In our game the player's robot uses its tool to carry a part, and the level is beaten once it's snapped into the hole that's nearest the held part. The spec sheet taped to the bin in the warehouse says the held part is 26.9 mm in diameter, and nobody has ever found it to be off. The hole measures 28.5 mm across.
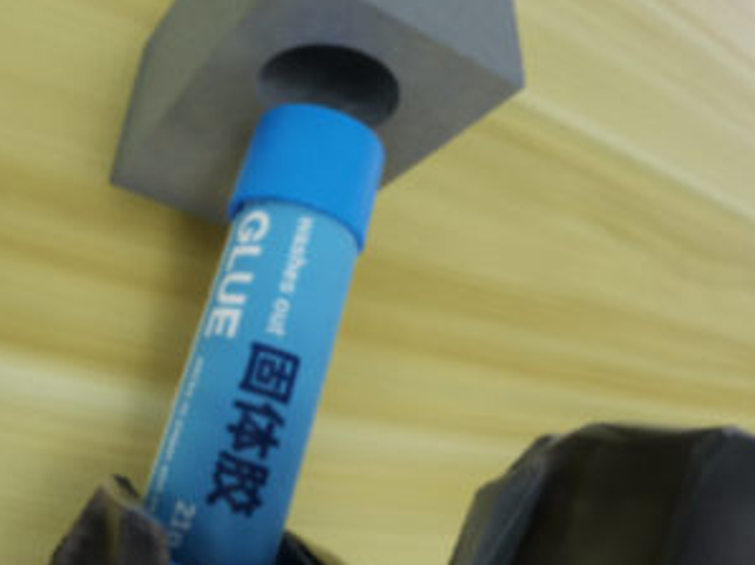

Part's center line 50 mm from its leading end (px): [250, 378]
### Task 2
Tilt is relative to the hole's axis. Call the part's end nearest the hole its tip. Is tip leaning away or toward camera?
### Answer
toward
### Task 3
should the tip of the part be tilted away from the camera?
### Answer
yes
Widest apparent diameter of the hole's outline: 144 px
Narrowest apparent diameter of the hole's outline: 91 px
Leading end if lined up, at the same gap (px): [325, 116]
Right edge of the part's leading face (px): [385, 157]
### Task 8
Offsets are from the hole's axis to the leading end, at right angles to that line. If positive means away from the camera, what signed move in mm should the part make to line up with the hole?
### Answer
-8.5 mm
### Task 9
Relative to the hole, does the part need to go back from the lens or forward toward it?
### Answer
Forward toward the lens, 8.5 mm.
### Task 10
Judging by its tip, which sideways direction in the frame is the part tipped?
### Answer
Right
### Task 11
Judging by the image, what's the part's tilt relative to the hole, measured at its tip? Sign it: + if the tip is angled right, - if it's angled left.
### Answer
10°
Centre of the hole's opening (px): [327, 93]
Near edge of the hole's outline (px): [331, 43]
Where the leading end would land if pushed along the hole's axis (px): [322, 119]
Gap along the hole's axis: 5.7 mm
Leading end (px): [320, 142]
